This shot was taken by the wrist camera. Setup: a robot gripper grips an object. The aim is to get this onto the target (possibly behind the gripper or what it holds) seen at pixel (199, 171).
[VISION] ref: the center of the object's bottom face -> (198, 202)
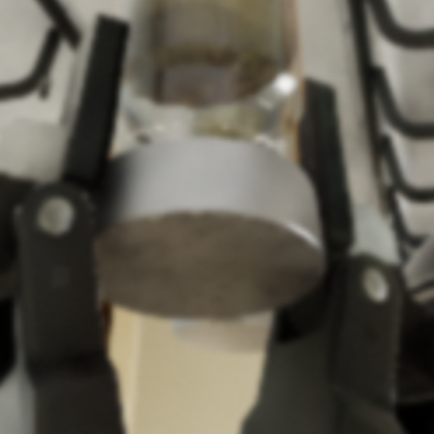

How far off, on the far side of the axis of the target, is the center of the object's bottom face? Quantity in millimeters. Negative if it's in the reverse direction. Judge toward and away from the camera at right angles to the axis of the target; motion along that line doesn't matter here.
2
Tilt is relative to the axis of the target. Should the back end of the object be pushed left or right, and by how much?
Left, 3°
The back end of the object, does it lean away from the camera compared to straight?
No
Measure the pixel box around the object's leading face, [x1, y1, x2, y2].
[82, 134, 313, 254]
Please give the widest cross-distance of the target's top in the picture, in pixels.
197
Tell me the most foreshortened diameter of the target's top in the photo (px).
88
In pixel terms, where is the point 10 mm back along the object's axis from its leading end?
(198, 253)
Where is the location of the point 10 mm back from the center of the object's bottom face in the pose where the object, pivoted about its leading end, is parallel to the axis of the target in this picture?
(195, 255)
